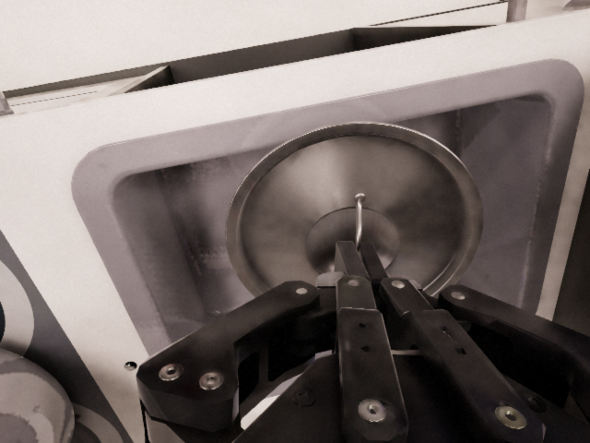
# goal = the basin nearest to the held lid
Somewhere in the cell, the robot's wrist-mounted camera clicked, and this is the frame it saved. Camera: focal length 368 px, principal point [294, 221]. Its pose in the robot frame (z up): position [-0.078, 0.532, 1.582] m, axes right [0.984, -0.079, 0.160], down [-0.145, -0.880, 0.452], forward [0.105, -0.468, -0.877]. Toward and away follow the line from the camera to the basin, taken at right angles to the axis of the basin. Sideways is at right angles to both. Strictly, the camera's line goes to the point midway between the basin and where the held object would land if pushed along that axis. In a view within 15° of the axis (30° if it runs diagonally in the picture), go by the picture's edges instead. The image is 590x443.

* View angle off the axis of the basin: 39°

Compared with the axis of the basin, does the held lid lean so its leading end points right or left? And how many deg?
12° right

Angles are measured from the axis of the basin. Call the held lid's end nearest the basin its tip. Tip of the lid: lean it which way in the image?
Left
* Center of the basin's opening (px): [352, 266]

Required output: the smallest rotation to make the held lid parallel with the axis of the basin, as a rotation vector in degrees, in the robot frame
[-6, 11, 0]

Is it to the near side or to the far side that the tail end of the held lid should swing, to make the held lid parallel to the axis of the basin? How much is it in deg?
1° to the near side

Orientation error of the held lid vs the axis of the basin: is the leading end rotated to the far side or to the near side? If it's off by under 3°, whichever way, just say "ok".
ok
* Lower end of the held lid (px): [349, 235]
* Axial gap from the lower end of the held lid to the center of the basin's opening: 17.9 mm

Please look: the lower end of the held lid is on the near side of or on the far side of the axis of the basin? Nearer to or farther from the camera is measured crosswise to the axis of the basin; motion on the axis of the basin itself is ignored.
Near side

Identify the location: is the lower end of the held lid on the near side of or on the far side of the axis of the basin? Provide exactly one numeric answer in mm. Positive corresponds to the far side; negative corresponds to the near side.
-32.2
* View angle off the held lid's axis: 37°

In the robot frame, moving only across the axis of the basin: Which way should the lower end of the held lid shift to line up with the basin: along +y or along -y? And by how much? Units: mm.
32.3 mm -y

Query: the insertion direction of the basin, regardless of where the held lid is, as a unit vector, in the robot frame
[0.00, 0.00, -1.00]
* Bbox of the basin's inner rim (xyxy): [98, 88, 559, 401]
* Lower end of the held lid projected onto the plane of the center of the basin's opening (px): [340, 218]
